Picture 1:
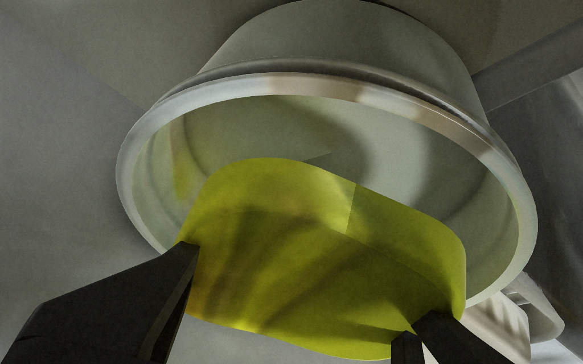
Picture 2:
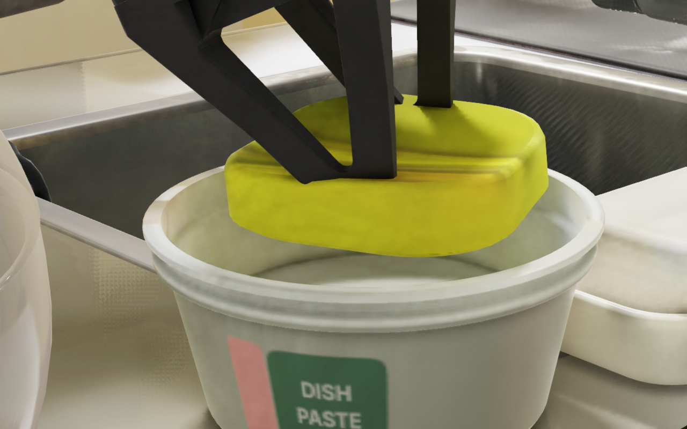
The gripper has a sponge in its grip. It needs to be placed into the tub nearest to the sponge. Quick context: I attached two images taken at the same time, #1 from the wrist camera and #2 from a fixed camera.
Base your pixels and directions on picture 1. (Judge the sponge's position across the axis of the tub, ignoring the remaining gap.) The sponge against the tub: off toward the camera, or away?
away
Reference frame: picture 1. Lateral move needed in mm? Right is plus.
0.8 mm
